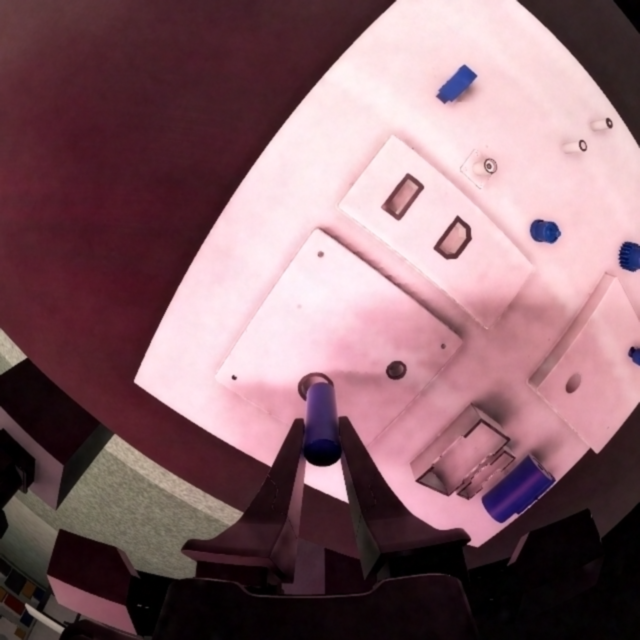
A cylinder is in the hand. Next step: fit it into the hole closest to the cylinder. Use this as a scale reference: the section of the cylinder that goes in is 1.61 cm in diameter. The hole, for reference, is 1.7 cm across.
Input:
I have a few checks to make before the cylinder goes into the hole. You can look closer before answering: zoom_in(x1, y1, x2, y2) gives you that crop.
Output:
zoom_in(250, 350, 410, 510)
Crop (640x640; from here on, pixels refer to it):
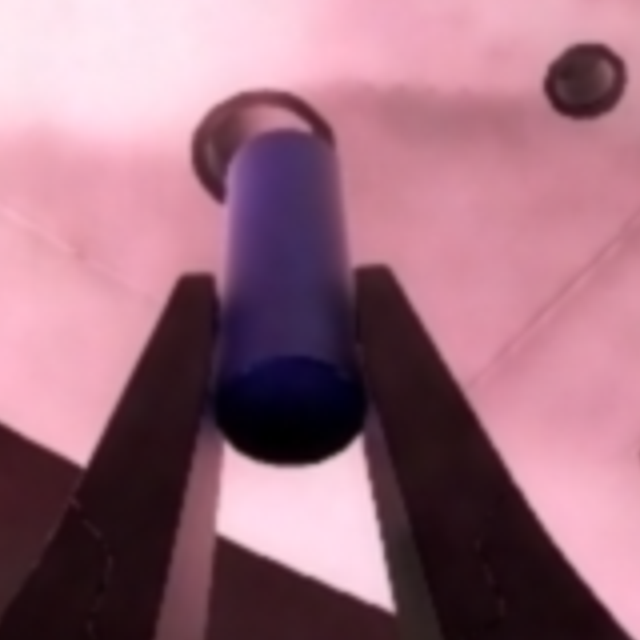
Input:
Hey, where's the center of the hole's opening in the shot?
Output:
(263, 155)
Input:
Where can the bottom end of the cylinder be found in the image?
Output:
(286, 177)
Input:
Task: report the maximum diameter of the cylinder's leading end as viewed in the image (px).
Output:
117 px
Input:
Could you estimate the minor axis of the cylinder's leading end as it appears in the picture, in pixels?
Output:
99 px
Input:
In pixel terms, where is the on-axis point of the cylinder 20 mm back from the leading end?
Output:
(287, 259)
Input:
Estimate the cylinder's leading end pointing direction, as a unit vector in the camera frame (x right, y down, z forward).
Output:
[0.00, -0.30, 0.95]
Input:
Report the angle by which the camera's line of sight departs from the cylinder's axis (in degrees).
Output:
31°
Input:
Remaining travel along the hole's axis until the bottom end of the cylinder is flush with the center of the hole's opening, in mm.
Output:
16.8 mm
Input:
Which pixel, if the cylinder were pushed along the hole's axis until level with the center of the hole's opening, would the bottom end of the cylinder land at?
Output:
(285, 118)
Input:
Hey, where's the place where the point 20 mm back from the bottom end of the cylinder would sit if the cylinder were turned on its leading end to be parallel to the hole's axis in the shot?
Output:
(286, 261)
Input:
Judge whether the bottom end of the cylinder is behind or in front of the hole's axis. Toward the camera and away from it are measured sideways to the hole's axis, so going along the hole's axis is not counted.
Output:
in front
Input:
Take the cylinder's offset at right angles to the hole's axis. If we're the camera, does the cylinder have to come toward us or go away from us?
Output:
away from us
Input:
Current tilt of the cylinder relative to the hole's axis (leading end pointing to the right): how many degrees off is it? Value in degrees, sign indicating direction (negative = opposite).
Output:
0
